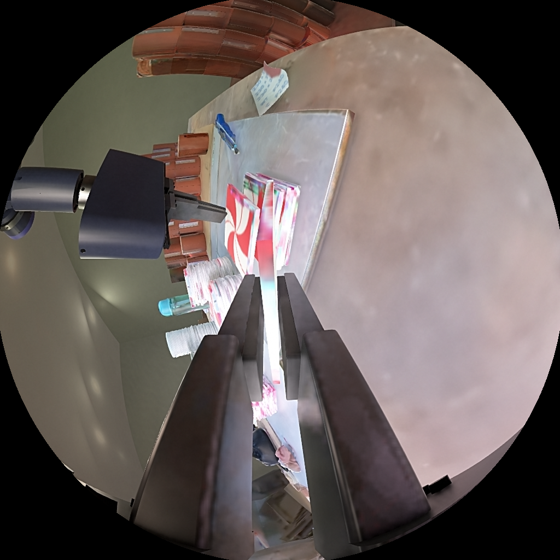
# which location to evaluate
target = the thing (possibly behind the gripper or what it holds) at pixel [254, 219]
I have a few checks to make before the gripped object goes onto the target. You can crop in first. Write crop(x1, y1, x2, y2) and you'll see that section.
crop(140, 140, 340, 340)
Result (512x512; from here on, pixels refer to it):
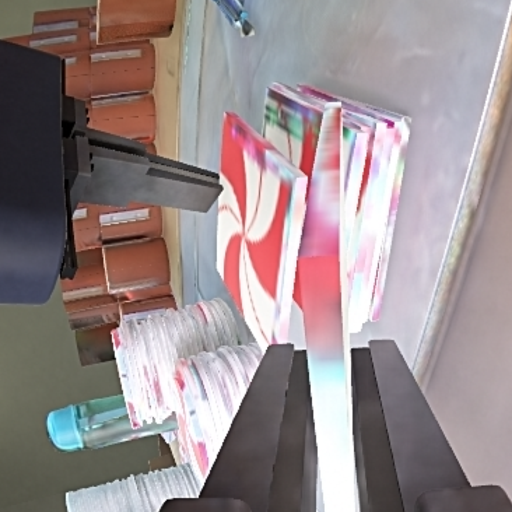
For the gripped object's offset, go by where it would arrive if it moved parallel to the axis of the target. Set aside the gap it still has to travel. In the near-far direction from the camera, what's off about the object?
It's too far from the camera.
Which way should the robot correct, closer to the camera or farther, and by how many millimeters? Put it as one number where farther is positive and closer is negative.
-8.0 mm
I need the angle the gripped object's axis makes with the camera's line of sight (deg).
71°
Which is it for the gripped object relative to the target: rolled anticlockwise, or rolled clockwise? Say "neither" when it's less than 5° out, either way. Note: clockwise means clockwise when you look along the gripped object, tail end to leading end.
neither
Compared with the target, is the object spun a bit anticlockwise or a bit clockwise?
clockwise
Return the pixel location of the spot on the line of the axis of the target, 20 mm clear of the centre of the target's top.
(254, 206)
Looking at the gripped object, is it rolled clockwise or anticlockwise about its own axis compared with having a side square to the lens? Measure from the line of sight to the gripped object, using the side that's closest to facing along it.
clockwise
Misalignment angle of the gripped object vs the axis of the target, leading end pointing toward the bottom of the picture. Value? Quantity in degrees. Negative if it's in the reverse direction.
0
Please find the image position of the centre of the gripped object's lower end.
(254, 232)
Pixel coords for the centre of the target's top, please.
(292, 203)
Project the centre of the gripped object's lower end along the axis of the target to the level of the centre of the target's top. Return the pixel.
(288, 229)
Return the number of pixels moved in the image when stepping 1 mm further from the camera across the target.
0.8
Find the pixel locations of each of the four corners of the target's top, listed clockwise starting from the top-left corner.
(265, 86), (358, 132), (325, 341), (252, 247)
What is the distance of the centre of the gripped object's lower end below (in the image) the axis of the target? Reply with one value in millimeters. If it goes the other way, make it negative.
+13.1
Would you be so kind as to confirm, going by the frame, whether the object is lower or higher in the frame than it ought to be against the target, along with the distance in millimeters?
Lower, 13.1 mm
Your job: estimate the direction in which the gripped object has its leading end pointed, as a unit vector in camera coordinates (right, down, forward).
[0.86, -0.20, 0.47]
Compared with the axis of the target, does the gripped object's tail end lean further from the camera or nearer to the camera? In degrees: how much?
0°
